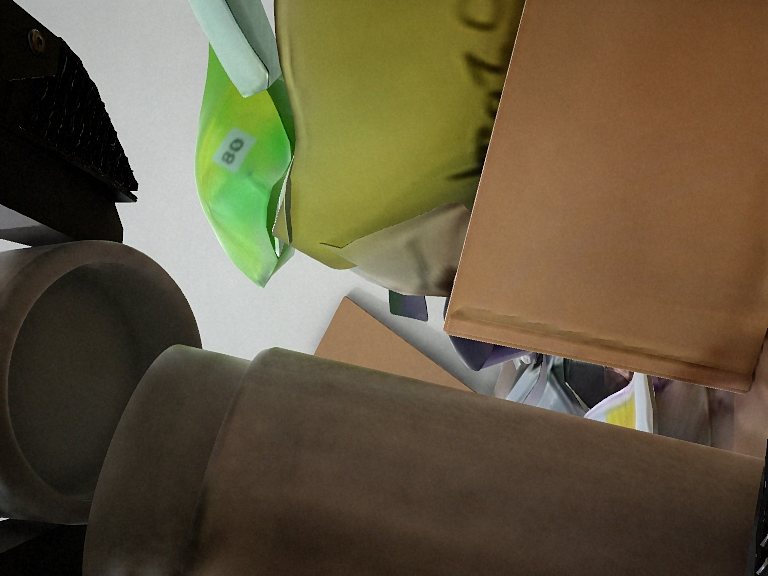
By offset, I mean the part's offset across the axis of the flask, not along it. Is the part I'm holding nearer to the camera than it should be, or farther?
It's farther than it should be.

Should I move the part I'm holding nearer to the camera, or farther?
I should move it nearer.

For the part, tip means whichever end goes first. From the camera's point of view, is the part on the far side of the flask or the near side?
The far side

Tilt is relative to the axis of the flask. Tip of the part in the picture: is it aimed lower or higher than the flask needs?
higher

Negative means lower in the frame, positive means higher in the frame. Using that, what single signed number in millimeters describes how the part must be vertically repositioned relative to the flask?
-17.5 mm

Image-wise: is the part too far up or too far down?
Too far up

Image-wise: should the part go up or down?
Down

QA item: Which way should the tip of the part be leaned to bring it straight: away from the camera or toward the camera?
The tip should be leaned 27° away from the camera.

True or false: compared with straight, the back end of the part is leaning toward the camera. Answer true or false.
false
